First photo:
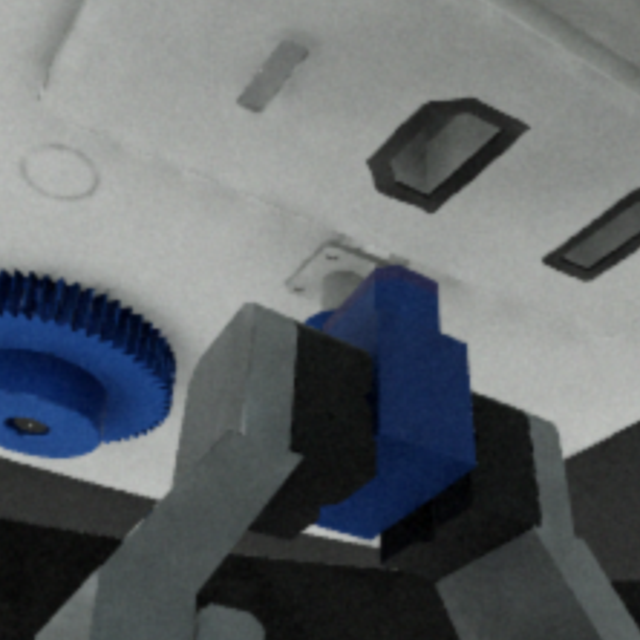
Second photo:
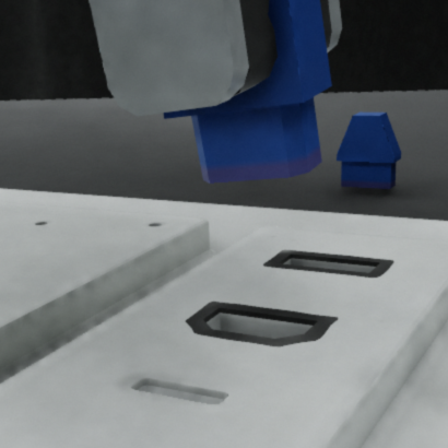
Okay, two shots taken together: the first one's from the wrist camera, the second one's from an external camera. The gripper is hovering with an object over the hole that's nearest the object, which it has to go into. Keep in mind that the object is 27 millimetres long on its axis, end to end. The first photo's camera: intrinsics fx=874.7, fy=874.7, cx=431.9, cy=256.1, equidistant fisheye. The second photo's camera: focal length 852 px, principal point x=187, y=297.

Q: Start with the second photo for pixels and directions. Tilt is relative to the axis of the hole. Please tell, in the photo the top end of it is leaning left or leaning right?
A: left
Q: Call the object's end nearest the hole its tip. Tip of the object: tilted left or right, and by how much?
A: Right by 8°
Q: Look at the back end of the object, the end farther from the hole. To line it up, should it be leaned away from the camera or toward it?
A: Away
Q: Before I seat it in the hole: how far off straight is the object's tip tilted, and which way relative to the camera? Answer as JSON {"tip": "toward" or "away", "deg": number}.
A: {"tip": "away", "deg": 2}
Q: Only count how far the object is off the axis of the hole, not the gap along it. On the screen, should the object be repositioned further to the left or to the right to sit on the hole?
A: It should be repositioned further to the left.
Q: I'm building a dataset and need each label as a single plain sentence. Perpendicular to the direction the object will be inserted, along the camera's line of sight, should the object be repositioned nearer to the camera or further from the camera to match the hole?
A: It should be repositioned further from the camera.
